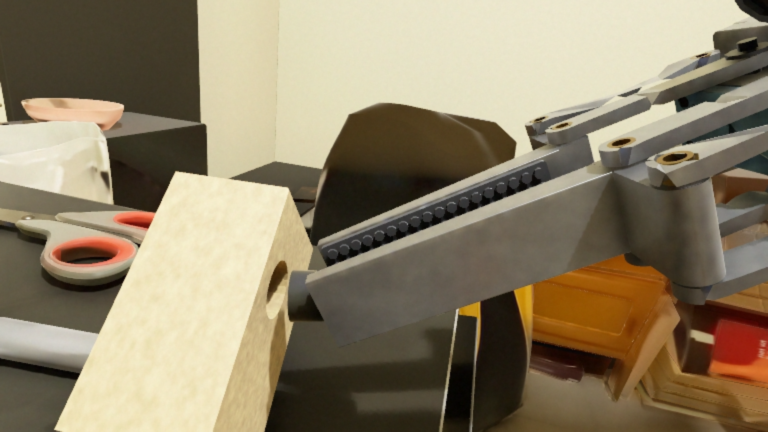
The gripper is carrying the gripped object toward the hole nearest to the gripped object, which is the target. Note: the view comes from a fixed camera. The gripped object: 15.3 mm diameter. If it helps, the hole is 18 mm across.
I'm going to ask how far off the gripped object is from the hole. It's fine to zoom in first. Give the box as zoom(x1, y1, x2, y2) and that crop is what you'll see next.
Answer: zoom(200, 220, 340, 360)
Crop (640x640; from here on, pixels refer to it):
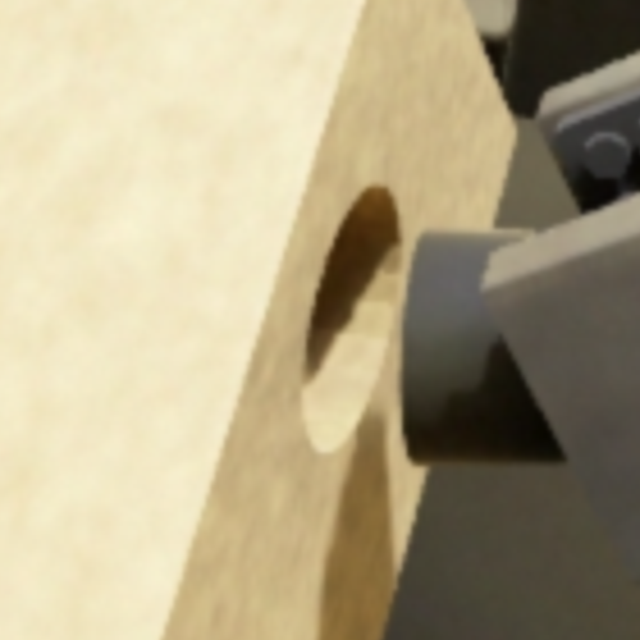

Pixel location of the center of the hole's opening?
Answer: (354, 317)

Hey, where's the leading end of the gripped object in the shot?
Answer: (422, 345)

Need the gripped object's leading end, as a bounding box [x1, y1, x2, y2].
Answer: [399, 227, 442, 466]

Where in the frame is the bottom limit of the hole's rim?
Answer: (325, 453)

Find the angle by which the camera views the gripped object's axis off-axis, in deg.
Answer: 80°

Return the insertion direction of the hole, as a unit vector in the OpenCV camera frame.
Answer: [-0.99, -0.15, 0.09]

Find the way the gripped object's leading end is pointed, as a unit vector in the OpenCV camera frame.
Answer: [-1.00, -0.02, -0.03]

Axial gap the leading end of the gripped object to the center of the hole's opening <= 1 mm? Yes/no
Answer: no

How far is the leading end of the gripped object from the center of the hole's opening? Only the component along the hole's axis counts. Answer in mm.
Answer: 5.8 mm

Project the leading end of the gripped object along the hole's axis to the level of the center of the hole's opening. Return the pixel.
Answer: (337, 331)

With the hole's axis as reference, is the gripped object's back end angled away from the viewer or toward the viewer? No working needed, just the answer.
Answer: away

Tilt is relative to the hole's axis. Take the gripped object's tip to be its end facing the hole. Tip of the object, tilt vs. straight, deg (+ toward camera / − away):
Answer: 5°

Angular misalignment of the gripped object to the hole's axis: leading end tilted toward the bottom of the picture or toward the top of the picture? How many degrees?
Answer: down, 9°

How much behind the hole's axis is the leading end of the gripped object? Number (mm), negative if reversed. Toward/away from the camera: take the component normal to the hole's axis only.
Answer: -3.0

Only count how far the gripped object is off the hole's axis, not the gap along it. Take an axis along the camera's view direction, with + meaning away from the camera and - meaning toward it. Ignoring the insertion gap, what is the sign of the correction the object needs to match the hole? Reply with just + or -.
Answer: +

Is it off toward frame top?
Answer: No

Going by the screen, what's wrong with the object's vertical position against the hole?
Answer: It's low

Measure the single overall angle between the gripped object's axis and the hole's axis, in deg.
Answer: 10°
